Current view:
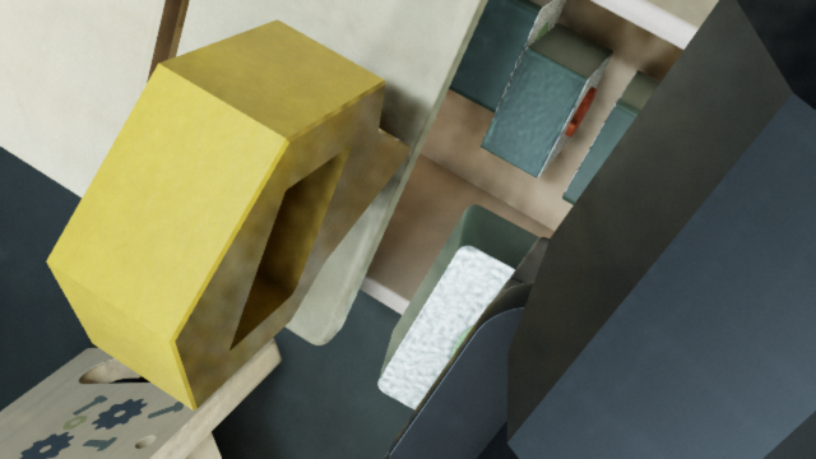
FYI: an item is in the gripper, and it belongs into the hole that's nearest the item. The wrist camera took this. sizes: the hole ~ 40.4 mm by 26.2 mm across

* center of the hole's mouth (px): (290, 248)
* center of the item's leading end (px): (422, 292)
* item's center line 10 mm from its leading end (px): (466, 314)
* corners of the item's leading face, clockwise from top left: (468, 199), (460, 241), (374, 388), (390, 333)
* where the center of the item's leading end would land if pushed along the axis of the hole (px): (312, 225)

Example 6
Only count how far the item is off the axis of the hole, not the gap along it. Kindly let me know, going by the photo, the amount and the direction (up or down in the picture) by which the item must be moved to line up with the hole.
Down, 6.1 mm

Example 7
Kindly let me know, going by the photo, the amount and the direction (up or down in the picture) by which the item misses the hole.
Up, 6.1 mm

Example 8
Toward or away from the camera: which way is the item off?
Away from the camera

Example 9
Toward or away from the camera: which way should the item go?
Toward the camera

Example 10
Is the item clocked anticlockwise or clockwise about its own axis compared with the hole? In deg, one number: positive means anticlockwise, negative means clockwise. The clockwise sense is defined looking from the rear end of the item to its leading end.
-9

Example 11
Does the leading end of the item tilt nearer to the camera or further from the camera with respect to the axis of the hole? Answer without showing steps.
nearer

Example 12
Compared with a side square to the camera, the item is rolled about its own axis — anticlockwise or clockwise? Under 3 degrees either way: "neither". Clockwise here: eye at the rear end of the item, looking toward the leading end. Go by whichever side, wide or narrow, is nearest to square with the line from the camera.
anticlockwise

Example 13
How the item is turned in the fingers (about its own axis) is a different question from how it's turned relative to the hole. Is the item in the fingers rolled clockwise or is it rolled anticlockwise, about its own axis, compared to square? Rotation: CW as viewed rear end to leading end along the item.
clockwise

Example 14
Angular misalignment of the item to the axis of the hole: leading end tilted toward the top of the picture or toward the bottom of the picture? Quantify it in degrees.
4 degrees down
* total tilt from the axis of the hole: 14 degrees
